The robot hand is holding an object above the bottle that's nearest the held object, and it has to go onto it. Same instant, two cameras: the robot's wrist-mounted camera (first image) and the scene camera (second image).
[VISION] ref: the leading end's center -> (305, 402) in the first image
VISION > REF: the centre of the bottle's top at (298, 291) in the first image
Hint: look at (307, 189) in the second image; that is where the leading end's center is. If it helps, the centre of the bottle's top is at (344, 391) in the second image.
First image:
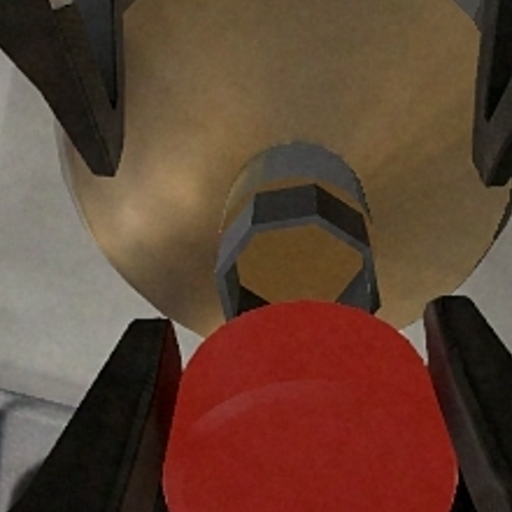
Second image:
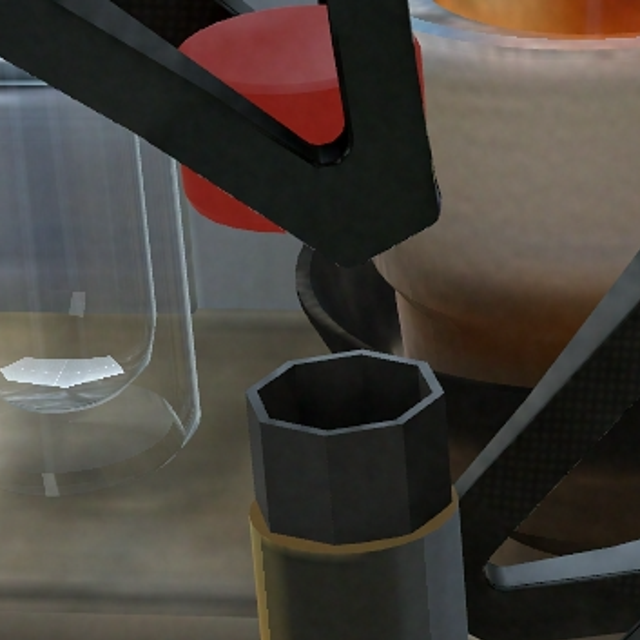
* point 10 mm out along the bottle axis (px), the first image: (299, 319)
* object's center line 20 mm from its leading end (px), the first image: (311, 498)
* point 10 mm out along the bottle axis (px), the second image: (338, 322)
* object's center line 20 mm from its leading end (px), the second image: (294, 44)
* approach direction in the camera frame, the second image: [0.07, 0.91, 0.42]
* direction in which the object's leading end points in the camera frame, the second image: [0.08, 0.90, 0.42]
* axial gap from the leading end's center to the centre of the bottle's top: 29 mm
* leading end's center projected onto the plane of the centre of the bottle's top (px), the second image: (325, 394)
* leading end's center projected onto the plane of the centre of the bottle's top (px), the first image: (301, 305)

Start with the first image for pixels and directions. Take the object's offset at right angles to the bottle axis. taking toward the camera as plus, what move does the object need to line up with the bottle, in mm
+3 mm

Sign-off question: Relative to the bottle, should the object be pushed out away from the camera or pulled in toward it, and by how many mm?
In toward the camera, 3 mm

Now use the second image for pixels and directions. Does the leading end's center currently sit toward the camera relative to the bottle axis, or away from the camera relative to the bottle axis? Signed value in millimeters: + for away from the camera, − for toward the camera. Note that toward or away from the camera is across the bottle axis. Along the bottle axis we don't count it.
0

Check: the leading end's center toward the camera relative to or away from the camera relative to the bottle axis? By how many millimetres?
0 mm
